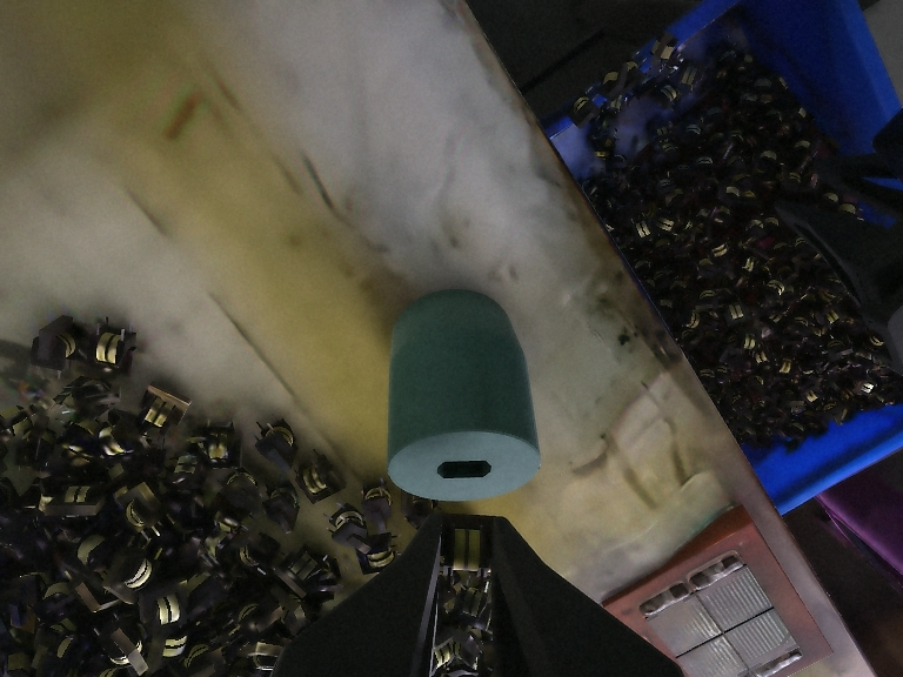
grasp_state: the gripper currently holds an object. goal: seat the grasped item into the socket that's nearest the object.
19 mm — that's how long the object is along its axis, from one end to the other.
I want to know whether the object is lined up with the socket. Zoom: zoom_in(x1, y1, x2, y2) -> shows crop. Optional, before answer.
zoom_in(400, 390, 620, 610)
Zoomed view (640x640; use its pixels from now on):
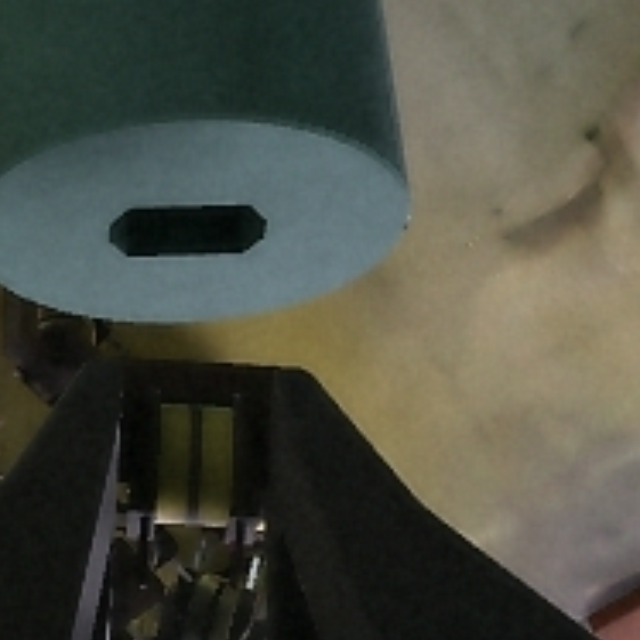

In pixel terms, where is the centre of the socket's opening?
(187,231)

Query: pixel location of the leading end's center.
(196,367)

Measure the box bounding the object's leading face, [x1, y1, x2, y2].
[114, 356, 279, 377]

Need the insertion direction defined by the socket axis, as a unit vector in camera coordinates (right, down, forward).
[-0.04, -0.78, 0.62]

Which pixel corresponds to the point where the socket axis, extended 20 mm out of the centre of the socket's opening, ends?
(199,426)

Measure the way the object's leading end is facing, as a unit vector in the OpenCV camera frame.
[0.05, -0.83, 0.56]

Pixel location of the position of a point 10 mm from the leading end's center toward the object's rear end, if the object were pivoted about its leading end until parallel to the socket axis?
(203,474)

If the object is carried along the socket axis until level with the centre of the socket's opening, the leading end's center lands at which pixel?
(186,206)

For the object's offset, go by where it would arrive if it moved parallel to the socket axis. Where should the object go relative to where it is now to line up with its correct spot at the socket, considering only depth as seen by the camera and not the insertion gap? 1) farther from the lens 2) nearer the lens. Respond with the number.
1

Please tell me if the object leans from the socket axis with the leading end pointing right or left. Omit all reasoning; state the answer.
Right

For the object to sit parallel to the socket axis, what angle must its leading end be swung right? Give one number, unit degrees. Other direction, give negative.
-5

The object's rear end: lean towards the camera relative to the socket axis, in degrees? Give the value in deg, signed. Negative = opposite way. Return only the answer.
-4

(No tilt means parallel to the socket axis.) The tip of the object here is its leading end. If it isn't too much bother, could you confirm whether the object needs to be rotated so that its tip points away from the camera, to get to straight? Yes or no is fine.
Yes
